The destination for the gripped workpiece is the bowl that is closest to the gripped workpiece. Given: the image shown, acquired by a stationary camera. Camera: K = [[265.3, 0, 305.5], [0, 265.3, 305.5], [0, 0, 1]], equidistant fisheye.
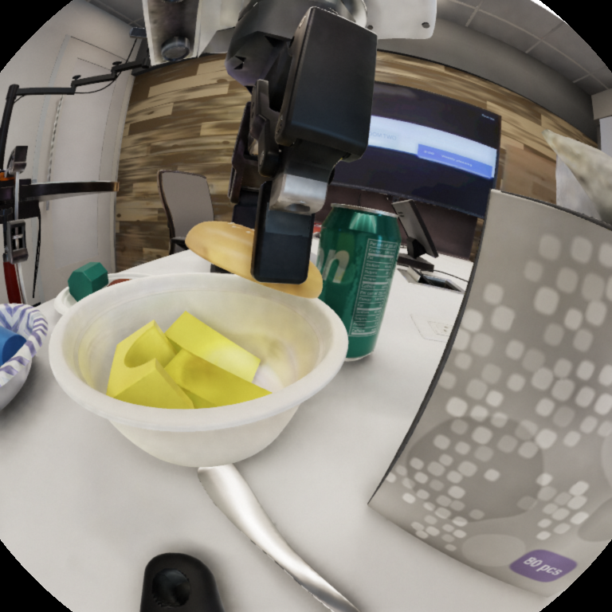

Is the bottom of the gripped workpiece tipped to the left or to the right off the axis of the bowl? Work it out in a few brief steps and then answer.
Bottom at (252, 268)
10 mm back along its center line: (259, 251)
If it were straight, that would be at (253, 249)
The difference has a component of 6.3 px to the right
At about 1.92 px/mm, that's 6.3 / 1.92 = 3.3 mm
Its rear end leans asin(3.3 / 10) = 19° that way, so its bottom points to the left
Answer: left
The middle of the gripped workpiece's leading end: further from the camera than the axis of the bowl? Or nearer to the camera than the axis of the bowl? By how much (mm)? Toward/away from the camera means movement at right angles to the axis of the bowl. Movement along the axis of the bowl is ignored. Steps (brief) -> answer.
Bottom at (252, 268), bowl at (195, 312)
Gap along the axis ≈ 21.9 mm
Pushed straight in, it lands at (249, 307)
Its miss has a component of 5.4 px further from the camera
Scale that way ≈ 0.73 px/mm
Offset = 5.4 / 0.73 = 7.4 mm
Answer: further, 7.4 mm
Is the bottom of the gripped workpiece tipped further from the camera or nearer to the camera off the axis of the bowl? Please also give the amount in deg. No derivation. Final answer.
nearer, 4°
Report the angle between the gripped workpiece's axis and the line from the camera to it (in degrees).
82°
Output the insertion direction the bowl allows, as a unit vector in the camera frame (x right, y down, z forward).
[-0.13, 0.93, 0.35]
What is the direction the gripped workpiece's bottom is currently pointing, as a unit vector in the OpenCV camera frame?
[-0.42, 0.89, 0.18]
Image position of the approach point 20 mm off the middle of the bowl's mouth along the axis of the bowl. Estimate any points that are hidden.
(195, 274)
